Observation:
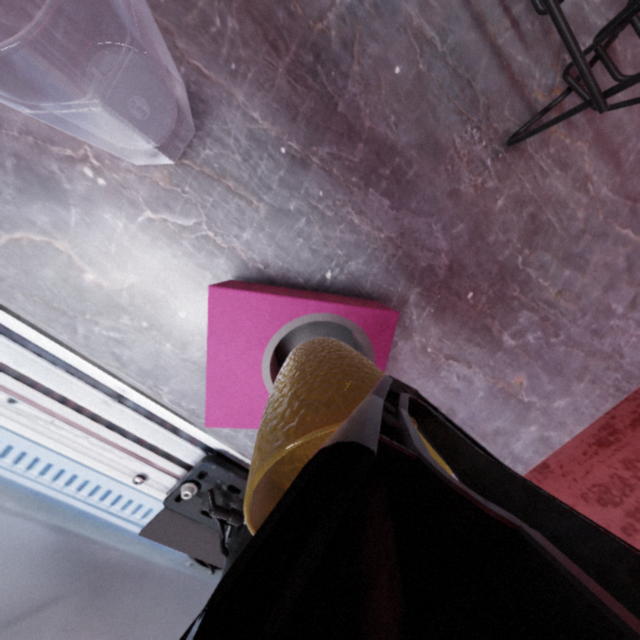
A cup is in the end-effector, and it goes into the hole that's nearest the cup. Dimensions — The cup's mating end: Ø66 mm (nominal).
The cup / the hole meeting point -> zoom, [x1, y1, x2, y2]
[240, 290, 420, 470]
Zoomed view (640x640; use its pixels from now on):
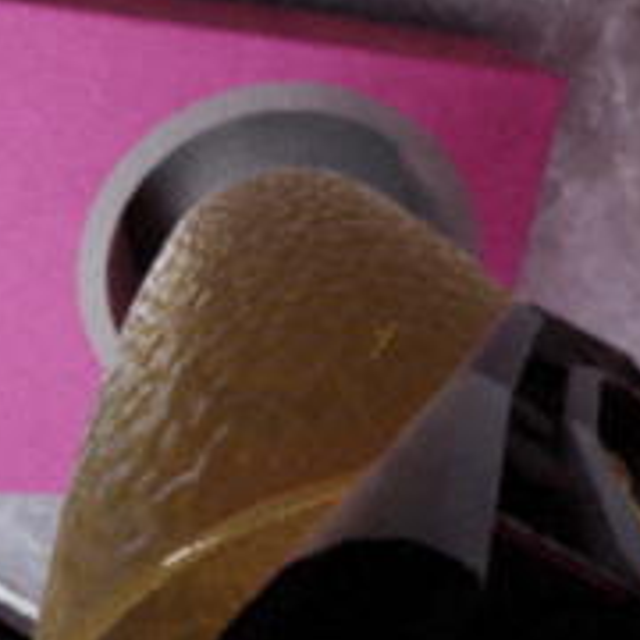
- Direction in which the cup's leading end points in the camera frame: [-0.14, -0.35, 0.93]
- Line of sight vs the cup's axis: 35 deg
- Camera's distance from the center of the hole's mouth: 15.1 cm
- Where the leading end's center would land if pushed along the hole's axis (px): [284, 272]
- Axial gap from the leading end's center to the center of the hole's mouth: 3.0 mm
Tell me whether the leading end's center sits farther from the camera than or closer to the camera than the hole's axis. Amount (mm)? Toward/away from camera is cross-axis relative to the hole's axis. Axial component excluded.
Closer, 1.4 mm
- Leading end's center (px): [286, 279]
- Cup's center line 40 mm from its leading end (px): [326, 434]
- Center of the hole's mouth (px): [285, 278]
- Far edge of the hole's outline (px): [321, 420]
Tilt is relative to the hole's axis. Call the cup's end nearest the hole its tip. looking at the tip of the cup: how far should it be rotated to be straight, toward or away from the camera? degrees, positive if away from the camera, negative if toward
+5°
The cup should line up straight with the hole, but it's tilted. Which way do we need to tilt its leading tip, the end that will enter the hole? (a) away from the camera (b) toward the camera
a
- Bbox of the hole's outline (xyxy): [107, 110, 454, 427]
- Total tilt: 5 deg
